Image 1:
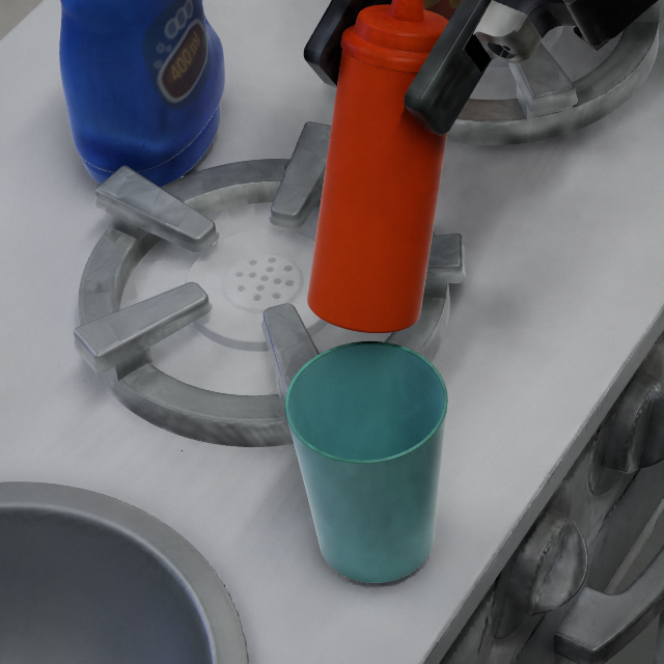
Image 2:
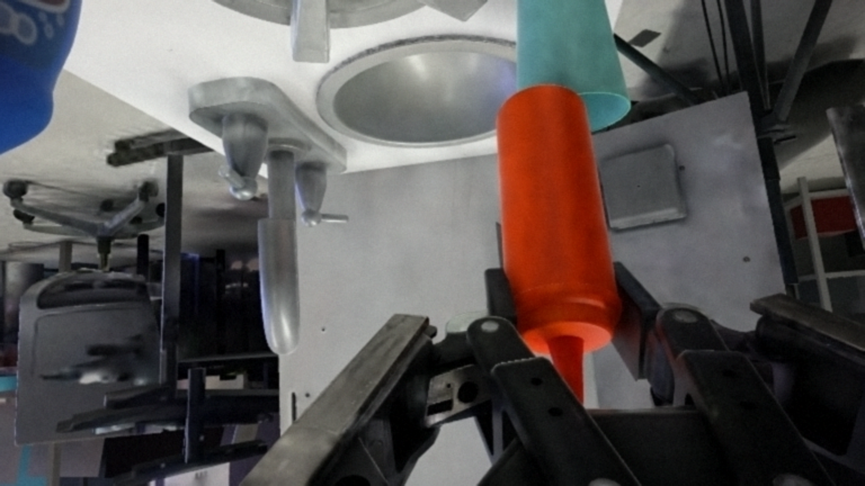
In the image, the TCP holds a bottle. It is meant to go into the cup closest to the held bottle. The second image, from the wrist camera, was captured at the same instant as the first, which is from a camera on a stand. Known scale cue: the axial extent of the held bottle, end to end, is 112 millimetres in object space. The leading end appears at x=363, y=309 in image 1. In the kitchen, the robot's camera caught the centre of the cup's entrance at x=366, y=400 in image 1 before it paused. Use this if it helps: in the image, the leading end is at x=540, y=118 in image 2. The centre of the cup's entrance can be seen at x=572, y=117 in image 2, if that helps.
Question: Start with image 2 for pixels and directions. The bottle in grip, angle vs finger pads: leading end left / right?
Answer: right
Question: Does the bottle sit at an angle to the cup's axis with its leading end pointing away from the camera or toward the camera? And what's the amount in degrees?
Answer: 23.8° away
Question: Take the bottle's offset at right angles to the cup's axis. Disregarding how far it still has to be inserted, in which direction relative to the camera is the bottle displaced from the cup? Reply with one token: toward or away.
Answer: toward
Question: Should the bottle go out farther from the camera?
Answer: Yes
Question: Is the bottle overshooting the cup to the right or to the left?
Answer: left
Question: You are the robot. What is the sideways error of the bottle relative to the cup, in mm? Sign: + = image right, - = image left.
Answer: -12.8 mm
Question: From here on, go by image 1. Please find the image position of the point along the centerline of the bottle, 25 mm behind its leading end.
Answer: x=374, y=234
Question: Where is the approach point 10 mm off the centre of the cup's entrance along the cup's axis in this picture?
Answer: x=364, y=377
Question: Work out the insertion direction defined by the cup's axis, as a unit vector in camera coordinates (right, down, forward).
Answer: [0.06, 0.68, 0.73]
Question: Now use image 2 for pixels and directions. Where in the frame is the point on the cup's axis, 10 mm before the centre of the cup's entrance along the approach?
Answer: x=575, y=139
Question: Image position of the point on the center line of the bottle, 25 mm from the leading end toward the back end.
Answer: x=545, y=166
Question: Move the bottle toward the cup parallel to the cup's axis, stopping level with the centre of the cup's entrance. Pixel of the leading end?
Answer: x=538, y=98
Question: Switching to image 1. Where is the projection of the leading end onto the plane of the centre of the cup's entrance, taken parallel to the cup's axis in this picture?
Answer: x=364, y=328
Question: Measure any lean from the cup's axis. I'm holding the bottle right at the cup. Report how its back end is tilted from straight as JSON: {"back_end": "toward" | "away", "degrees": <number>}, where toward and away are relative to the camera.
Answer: {"back_end": "away", "degrees": 21.1}
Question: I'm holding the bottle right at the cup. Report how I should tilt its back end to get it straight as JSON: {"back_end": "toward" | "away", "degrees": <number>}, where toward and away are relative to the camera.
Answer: {"back_end": "toward", "degrees": 21.1}
